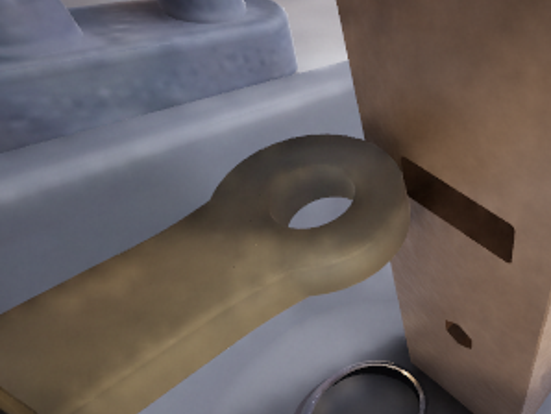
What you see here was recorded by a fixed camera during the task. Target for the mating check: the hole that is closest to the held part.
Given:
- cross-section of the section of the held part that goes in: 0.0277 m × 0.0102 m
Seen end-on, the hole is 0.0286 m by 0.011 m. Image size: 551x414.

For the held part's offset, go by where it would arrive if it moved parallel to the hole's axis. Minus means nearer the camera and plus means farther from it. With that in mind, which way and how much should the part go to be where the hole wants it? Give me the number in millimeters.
-7.4 mm
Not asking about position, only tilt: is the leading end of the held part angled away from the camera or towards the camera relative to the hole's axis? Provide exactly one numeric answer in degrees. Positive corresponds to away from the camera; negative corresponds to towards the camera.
-7
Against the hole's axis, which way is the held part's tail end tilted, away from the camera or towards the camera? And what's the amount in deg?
Away, 7 degrees
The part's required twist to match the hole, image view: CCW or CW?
CCW
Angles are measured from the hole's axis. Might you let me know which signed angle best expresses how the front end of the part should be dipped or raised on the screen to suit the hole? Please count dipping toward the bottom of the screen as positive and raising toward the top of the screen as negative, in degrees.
+4°
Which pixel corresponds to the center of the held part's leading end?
(389, 166)
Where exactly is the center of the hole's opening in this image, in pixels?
(455, 209)
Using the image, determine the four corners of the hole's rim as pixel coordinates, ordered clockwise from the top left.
(399, 153), (515, 227), (511, 265), (405, 194)
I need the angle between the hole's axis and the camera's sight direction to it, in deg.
61 degrees
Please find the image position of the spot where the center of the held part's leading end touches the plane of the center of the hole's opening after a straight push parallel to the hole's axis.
(399, 161)
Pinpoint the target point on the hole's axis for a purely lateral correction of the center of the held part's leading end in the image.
(447, 215)
